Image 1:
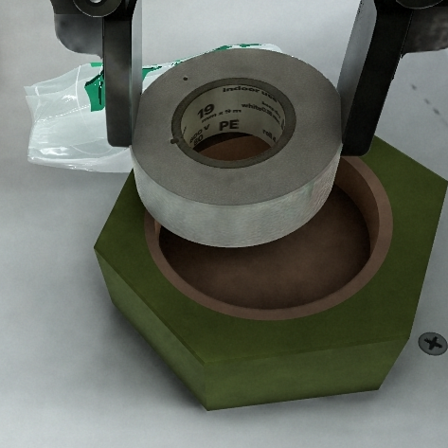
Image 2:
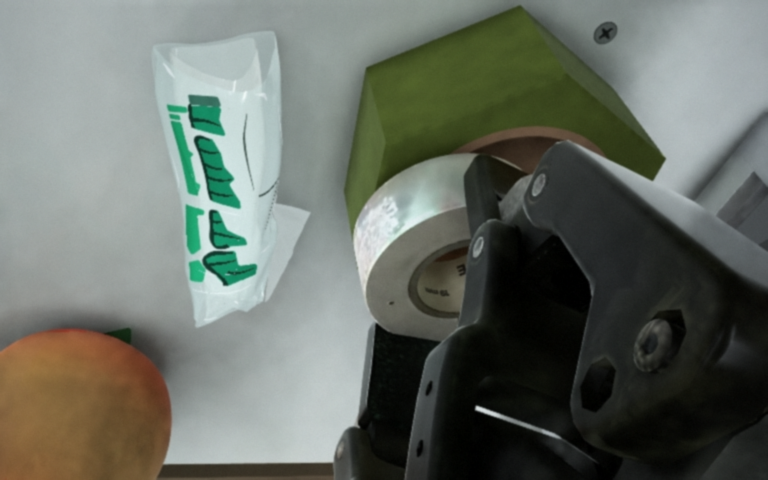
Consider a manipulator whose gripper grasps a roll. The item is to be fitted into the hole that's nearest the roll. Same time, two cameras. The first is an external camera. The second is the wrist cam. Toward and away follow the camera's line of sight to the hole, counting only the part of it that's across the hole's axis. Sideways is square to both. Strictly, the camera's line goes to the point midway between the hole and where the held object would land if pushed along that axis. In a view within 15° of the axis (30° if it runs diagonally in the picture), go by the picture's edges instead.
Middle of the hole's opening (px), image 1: (260, 215)
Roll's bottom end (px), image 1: (230, 167)
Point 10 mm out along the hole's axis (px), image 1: (262, 194)
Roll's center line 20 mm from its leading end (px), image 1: (231, 120)
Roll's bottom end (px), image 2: (447, 229)
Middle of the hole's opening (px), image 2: (507, 217)
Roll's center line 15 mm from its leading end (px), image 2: (460, 267)
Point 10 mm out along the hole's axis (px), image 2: (517, 241)
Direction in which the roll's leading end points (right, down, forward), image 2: [-0.17, -0.69, 0.70]
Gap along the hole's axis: 1.1 mm
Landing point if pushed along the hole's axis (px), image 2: (446, 226)
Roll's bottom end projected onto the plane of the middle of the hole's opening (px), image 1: (230, 169)

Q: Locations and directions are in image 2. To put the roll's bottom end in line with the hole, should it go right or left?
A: Right

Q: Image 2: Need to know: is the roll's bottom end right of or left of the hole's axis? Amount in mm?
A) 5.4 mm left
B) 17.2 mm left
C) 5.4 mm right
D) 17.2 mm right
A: B

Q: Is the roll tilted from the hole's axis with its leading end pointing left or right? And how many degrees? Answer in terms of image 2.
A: Left, 1°
